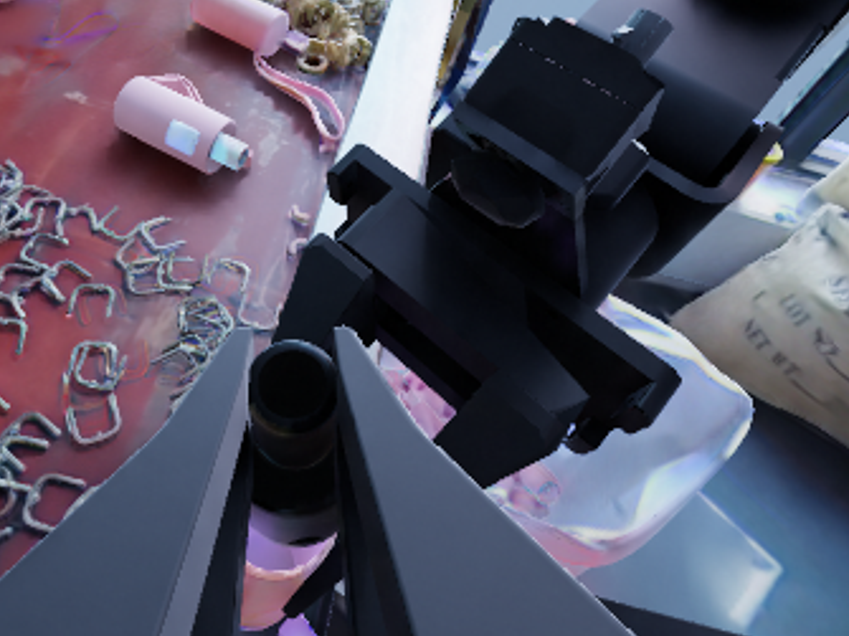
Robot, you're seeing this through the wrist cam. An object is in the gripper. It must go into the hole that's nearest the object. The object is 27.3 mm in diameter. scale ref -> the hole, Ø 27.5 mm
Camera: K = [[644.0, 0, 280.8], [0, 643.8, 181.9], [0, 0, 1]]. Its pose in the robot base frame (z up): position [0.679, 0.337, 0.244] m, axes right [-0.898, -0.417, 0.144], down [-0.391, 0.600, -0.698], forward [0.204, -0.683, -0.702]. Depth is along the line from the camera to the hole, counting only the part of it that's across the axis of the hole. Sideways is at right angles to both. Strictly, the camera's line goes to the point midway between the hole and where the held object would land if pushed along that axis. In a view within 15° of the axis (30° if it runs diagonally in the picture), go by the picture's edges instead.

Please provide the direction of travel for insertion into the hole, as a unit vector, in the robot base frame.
[0.00, 0.00, -1.00]
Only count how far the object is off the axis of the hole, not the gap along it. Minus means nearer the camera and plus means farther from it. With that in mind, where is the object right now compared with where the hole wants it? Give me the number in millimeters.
-1.5 mm
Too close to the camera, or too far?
Too close.
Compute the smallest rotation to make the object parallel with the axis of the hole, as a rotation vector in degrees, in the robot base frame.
[10, -6, 0]
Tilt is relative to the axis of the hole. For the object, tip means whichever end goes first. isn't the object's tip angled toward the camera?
no
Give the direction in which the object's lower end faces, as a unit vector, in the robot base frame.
[-0.11, -0.17, -0.98]
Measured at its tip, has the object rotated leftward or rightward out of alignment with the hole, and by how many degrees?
Rightward, 6°
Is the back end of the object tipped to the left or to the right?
left
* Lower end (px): (296, 476)
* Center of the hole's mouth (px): (277, 505)
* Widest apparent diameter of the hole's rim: 122 px
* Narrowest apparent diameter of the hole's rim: 111 px
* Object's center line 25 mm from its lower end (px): (294, 440)
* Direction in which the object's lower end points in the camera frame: [0.03, 0.62, 0.78]
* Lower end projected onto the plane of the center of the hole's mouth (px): (279, 514)
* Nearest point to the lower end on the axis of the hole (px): (292, 466)
